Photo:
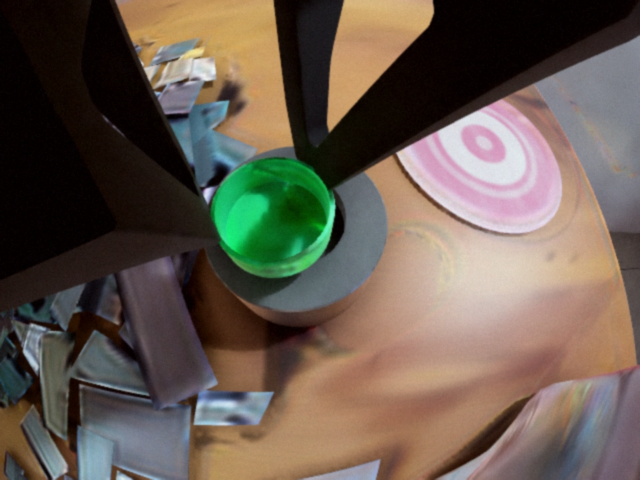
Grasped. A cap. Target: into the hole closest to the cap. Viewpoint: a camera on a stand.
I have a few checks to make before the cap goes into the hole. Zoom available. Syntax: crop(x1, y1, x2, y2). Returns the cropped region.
crop(140, 150, 360, 370)
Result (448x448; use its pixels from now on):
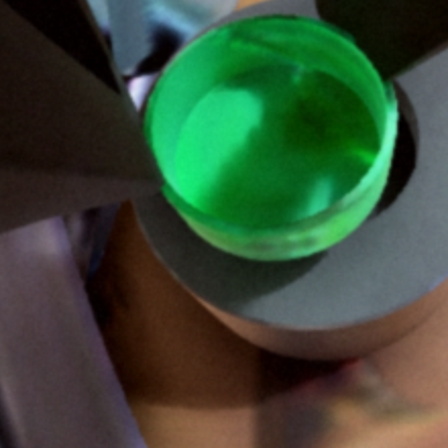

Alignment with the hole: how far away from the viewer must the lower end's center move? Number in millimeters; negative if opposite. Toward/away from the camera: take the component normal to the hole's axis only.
+5.5

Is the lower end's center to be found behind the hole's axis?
No
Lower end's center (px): [277, 154]
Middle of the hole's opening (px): [311, 135]
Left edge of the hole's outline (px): [207, 158]
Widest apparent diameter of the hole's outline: 213 px
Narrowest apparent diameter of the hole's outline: 187 px
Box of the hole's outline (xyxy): [206, 49, 419, 236]
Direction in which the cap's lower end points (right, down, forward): [-0.02, 0.41, 0.91]
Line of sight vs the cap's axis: 28°
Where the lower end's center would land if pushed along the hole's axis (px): [283, 176]
